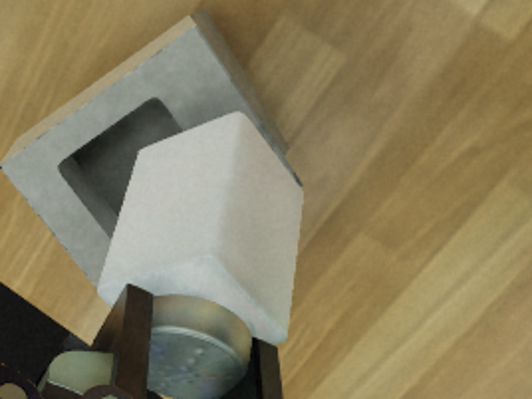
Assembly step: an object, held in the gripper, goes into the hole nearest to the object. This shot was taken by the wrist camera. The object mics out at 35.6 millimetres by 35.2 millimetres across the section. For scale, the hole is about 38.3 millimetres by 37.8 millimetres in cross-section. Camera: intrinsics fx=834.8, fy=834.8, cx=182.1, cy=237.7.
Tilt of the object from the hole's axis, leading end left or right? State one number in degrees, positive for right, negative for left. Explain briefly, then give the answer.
Leading end at [222, 170]
50 mm back along its center line: [192, 314]
If it were straight, that would be at [241, 225]
The difference has a component of 44.8 px left
At about 4.27 px/mm, that's 44.8 / 4.27 = 10.5 mm
Its rear end leans asin(10.5 / 50) = 12° that way, so its leading end points right
Final answer: 12
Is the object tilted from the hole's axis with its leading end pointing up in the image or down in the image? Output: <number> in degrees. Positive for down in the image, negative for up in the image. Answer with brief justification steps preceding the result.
Leading end at [222, 170]
50 mm back along its center line: [192, 314]
If it were straight, that would be at [241, 225]
The difference has a component of 101.6 px down in the image
At about 4.0 px/mm, that's 101.6 / 4.0 = 25.4 mm
Its rear end leans asin(25.4 / 50) = 31° that way, so its leading end points up in the image
Final answer: -31
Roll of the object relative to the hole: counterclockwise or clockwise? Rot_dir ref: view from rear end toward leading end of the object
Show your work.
Across its leading end, its midline runs from [171, 188] to [276, 151]
Matched to the hole, that would run from [173, 190] to [275, 149]
So it's rolled about 2° clockwise
Final answer: clockwise
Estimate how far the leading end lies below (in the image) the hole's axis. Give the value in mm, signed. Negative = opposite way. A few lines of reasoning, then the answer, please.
Leading end at [222, 170], hole at [142, 181]
Gap along the axis ≈ 17.9 mm
Pushed straight in, it lands at [216, 155]
Its miss has a component of 24.5 px up in the image
Scale that way ≈ 3.22 px/mm
Offset = 24.5 / 3.22 = 7.6 mm
Final answer: -7.6
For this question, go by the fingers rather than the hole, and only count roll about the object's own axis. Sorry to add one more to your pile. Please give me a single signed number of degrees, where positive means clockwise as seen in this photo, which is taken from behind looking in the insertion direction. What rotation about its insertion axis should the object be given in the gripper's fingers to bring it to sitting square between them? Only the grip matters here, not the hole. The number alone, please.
-30
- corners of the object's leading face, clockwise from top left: [135, 147], [242, 105], [307, 193], [204, 226]
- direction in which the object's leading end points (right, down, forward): [0.18, -0.75, 0.63]
